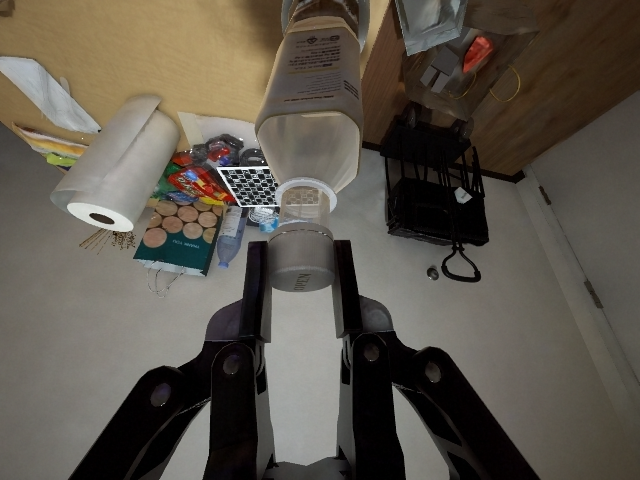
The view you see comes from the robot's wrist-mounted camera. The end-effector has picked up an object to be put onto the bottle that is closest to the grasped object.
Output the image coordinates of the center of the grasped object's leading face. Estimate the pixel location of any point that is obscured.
[301, 240]

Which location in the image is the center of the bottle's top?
[302, 233]

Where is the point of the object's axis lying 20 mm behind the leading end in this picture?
[301, 280]

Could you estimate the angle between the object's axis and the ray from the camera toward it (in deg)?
59 deg

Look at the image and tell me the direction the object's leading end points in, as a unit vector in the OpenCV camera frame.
[-0.06, -0.86, 0.51]

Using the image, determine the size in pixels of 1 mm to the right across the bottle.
2.1

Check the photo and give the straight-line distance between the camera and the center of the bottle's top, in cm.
10.5 cm

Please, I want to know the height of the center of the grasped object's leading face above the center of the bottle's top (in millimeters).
3.7 mm

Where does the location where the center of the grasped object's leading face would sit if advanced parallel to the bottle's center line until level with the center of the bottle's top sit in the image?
[302, 233]

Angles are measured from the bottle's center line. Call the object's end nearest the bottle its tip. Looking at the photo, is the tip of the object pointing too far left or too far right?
It's pointing too far left.

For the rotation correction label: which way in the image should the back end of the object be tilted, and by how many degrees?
Left, 6°

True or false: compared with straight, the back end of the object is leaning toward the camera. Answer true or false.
true

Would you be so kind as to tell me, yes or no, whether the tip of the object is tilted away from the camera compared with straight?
Yes
